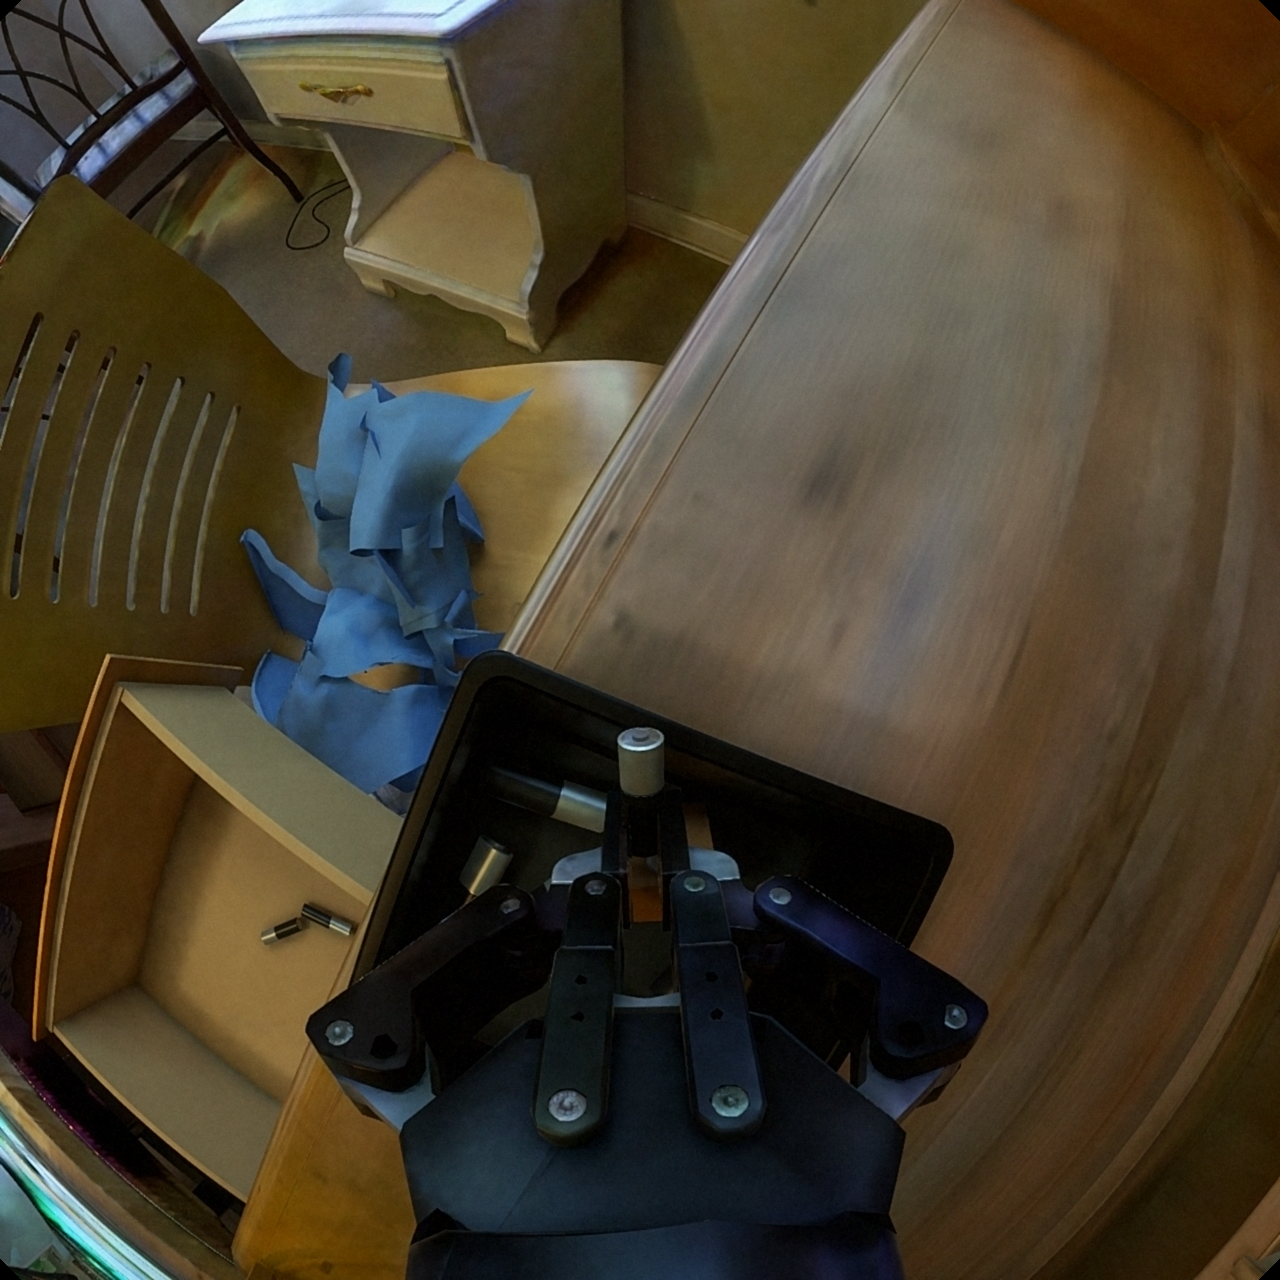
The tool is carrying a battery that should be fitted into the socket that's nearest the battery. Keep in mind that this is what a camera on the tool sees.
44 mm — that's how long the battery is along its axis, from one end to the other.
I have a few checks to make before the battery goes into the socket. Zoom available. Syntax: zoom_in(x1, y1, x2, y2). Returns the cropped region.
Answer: zoom_in(520, 740, 720, 940)
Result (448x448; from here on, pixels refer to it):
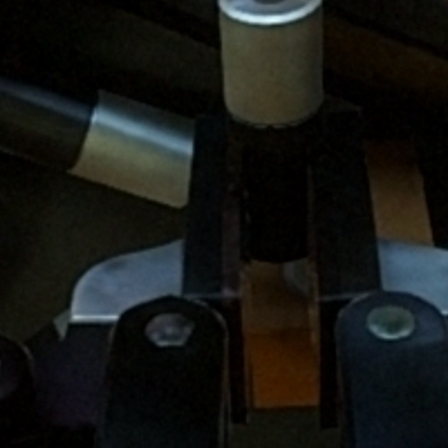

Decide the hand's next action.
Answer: Move the battery 8.3 mm to the right and 2.8 mm further from the camera. Then push it straight in.
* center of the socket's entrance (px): [340, 269]
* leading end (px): [279, 240]
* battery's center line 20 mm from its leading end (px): [275, 135]
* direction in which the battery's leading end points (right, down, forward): [0.03, 0.87, 0.49]
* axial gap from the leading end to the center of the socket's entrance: 9.9 mm
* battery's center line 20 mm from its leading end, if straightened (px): [275, 136]
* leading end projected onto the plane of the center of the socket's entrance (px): [281, 285]
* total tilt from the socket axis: 0.6°
